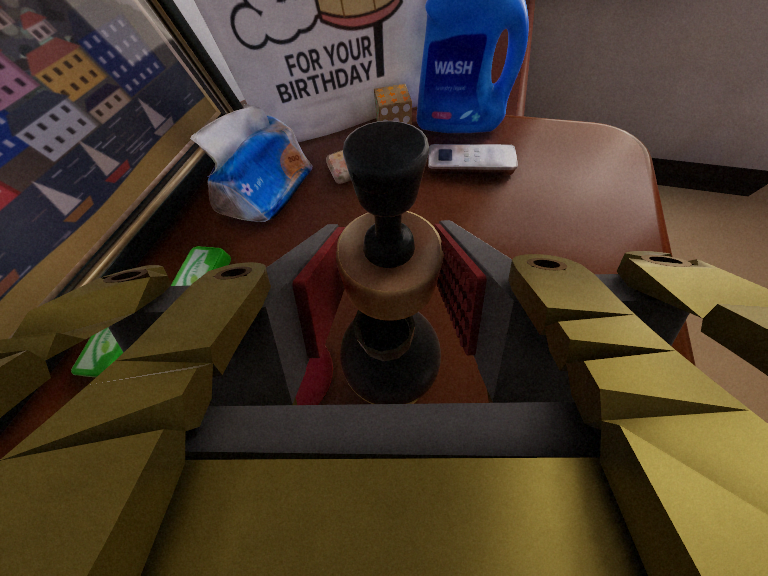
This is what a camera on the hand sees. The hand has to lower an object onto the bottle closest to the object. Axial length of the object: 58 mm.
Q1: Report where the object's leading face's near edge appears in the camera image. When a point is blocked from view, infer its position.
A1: [397, 321]
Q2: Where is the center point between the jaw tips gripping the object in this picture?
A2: [389, 251]
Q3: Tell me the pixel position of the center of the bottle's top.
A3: [383, 323]
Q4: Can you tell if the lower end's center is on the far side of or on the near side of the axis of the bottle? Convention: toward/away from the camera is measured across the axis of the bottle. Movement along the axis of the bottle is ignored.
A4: far side
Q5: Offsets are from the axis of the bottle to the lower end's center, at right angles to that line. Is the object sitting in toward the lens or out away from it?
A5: out
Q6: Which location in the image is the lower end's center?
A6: [390, 279]
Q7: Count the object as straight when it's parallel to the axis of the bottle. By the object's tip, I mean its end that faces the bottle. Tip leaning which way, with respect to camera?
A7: Toward the camera.
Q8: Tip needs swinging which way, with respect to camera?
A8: Away from the camera.
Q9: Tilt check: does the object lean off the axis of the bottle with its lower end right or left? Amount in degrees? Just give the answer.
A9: 2° left
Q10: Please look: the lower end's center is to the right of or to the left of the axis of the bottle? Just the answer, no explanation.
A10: right
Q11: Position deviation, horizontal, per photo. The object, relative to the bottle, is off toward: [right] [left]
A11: Right
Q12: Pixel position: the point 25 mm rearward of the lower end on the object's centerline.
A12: [388, 241]
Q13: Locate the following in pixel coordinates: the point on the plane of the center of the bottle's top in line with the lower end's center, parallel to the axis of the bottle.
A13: [392, 308]
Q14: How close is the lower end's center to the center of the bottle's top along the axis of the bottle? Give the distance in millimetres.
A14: 31.7 mm
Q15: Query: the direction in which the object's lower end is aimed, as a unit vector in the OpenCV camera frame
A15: [0.04, 0.48, 0.87]
